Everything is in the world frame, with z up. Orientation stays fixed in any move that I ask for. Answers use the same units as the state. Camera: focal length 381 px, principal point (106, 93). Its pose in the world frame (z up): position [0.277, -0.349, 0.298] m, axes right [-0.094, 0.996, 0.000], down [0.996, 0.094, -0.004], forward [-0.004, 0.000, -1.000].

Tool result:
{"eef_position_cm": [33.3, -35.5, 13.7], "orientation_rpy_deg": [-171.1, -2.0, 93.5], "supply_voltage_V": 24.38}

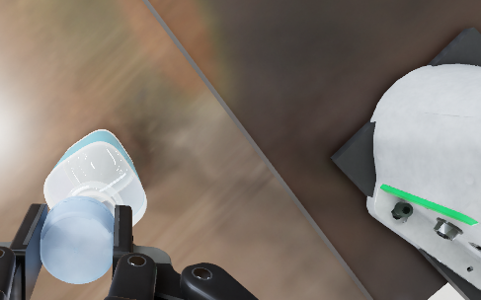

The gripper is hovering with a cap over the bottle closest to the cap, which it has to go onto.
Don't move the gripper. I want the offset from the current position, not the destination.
[0.0, 0.0, 0.0]
